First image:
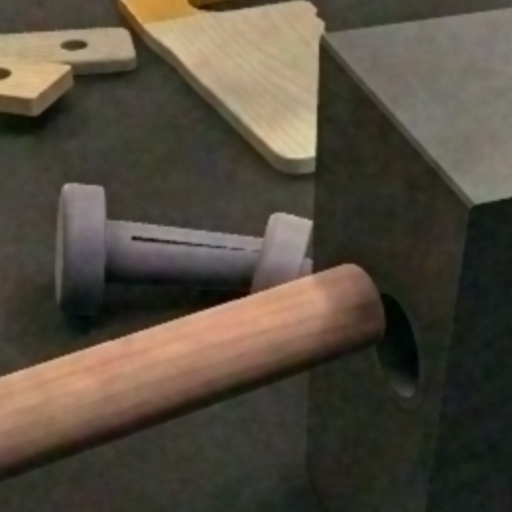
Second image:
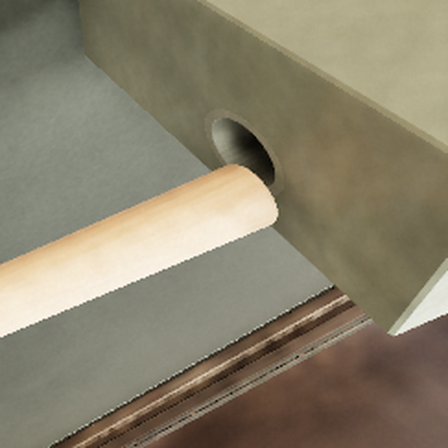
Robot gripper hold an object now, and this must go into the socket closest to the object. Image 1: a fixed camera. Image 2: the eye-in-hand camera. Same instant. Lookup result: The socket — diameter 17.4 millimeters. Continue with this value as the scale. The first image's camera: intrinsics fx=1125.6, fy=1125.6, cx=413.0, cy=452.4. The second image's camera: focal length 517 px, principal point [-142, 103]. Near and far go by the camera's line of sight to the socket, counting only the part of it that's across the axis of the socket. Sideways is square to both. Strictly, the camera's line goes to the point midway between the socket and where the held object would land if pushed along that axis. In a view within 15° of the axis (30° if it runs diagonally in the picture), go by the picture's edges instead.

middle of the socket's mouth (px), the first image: [394, 345]
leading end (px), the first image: [368, 302]
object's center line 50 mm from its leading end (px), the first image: [59, 409]
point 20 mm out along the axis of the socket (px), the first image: [281, 374]
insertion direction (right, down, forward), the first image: [0.89, -0.27, 0.37]
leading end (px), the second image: [256, 190]
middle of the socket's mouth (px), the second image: [241, 152]
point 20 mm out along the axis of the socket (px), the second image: [158, 190]
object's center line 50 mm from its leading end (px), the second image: [34, 285]
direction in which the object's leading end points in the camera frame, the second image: [0.88, -0.45, -0.15]
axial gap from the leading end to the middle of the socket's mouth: 5.0 mm
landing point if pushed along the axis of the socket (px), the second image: [278, 180]
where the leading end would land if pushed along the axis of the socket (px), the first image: [396, 296]
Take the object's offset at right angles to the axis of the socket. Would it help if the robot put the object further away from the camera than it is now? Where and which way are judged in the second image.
Yes
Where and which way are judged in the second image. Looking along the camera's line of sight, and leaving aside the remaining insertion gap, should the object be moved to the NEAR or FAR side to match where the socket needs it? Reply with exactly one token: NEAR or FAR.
FAR
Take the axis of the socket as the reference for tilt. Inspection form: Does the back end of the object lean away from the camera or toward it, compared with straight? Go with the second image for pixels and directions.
The back end leans 5° away from the camera.
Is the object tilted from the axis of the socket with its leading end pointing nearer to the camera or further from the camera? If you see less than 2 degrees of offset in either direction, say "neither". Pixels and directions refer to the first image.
neither
